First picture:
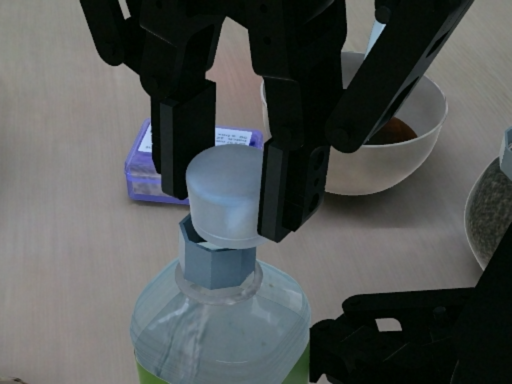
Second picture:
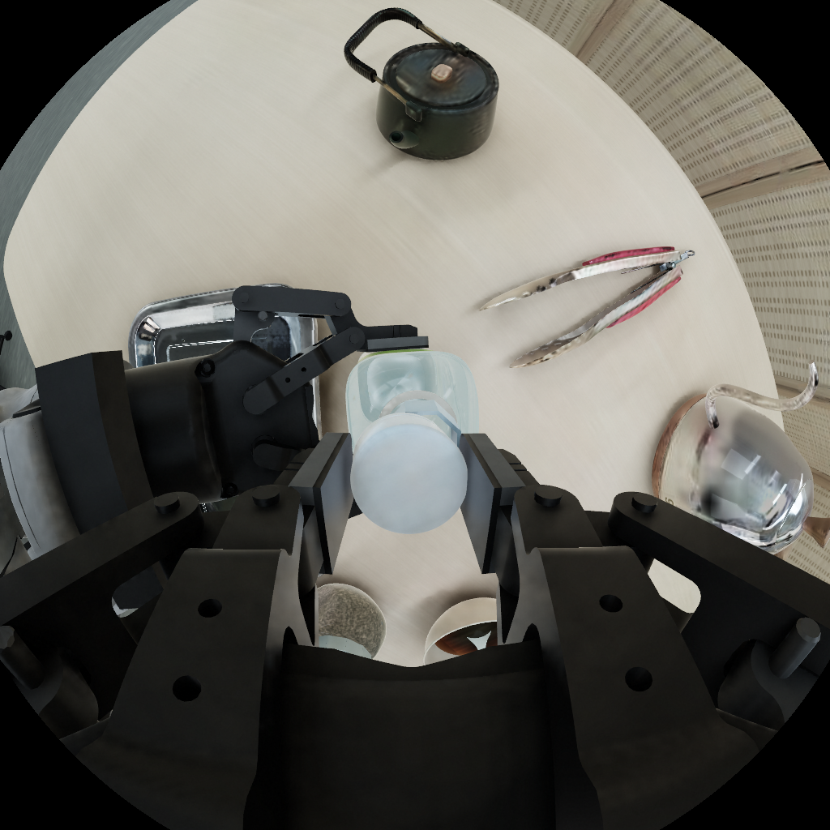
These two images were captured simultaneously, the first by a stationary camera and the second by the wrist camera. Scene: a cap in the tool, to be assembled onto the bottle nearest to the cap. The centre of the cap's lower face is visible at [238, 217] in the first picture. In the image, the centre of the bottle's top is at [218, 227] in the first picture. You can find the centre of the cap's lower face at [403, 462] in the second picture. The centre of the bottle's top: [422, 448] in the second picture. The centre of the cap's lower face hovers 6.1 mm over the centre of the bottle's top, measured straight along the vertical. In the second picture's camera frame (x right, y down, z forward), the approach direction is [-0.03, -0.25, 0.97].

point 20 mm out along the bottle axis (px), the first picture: [220, 181]
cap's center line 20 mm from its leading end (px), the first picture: [237, 172]
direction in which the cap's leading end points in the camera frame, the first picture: [0.00, 0.76, 0.65]
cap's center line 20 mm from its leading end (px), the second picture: [403, 484]
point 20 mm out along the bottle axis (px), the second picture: [426, 473]
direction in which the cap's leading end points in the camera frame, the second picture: [-0.03, -0.15, 0.99]
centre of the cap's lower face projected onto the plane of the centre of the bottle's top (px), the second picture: [403, 455]
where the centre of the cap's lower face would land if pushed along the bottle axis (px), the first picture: [237, 231]

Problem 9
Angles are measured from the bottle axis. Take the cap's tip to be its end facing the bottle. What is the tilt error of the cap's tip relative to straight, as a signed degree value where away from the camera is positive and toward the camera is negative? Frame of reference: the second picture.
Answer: +5°

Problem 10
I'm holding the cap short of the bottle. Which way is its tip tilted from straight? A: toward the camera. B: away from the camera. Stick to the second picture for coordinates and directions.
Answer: B

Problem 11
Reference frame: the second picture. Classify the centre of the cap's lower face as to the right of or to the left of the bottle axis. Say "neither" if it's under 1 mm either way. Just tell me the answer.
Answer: left

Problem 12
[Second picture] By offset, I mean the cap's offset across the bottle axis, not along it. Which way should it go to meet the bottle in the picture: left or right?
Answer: Right

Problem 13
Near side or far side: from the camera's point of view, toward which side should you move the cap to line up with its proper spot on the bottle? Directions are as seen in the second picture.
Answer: Near side

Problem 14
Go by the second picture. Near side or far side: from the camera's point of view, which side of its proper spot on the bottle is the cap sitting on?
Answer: Far side
